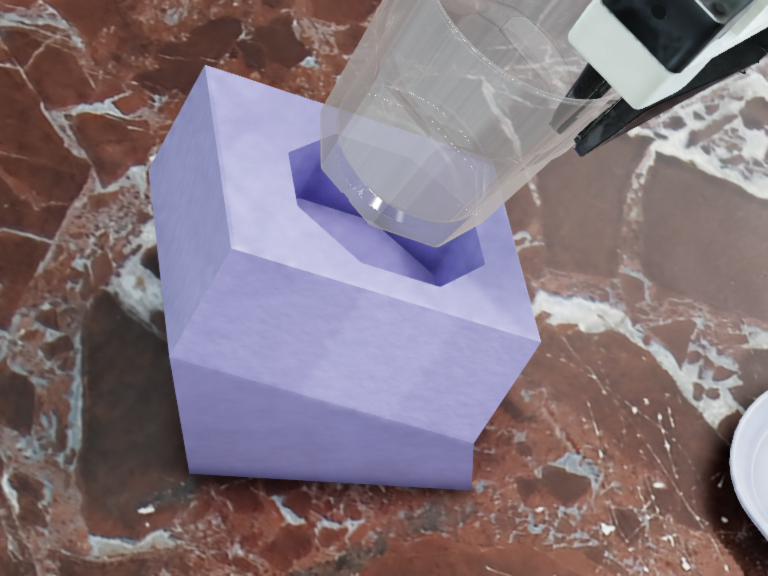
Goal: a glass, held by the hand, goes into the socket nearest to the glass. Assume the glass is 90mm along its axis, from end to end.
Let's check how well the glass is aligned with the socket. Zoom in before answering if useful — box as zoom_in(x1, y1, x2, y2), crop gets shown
zoom_in(160, 0, 610, 450)
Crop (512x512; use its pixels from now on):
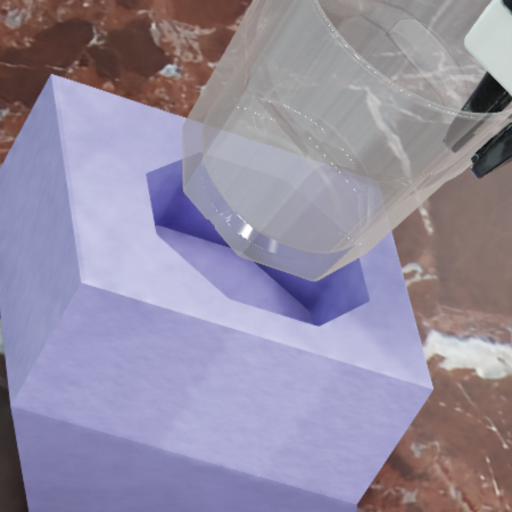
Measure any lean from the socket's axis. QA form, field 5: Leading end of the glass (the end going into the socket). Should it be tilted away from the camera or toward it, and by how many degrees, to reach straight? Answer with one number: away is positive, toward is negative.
-10.6°
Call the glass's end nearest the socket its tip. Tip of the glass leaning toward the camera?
No
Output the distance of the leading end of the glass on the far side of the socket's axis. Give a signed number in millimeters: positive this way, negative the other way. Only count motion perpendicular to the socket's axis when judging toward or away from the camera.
+13.4
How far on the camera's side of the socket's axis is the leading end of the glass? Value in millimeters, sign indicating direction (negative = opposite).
-13.4
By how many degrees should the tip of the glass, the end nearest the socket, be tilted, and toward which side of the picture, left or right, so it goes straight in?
5.8° to the right
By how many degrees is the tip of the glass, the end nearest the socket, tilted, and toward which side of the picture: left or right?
5.8° to the left
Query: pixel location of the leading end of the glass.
[272, 193]
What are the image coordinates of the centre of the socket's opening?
[258, 237]
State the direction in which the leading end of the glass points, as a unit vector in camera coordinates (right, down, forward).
[-0.47, 0.57, 0.67]
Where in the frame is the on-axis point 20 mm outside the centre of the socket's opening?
[288, 186]
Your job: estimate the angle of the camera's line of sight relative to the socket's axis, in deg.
59.5°
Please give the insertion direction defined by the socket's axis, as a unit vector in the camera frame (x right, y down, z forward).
[-0.45, 0.72, 0.53]
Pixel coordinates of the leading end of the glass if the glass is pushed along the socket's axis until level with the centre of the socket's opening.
[260, 212]
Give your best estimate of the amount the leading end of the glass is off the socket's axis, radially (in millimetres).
13.8 mm
